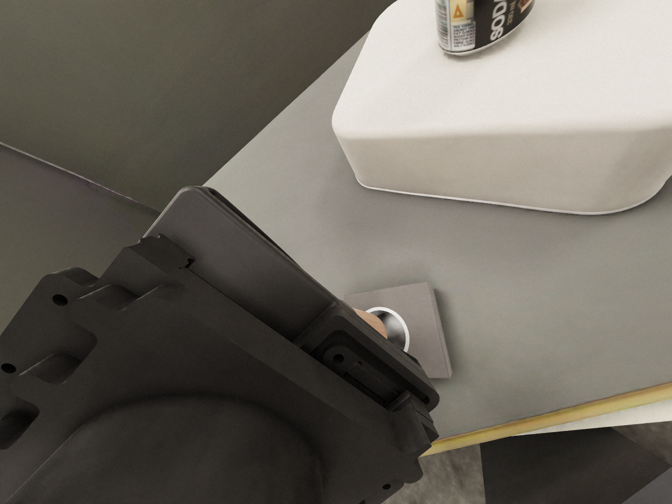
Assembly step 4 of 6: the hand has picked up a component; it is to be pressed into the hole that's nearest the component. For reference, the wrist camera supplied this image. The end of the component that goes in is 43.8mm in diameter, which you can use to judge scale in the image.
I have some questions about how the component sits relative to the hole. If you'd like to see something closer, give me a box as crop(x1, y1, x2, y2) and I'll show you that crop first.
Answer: crop(290, 270, 420, 400)
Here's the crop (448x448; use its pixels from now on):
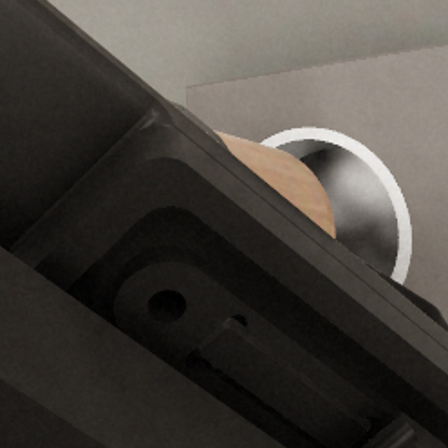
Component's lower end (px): (257, 227)
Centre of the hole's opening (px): (310, 228)
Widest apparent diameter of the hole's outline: 187 px
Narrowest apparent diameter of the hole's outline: 165 px
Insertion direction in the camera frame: [0.49, 0.32, 0.81]
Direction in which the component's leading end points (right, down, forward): [0.50, 0.33, 0.80]
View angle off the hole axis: 19 degrees
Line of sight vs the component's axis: 23 degrees
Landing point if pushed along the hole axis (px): (260, 227)
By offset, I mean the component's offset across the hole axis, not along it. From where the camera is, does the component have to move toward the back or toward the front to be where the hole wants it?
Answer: front
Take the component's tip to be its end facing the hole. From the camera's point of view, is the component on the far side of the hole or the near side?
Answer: The far side
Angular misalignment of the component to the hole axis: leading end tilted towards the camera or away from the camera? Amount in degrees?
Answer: 1 degree towards
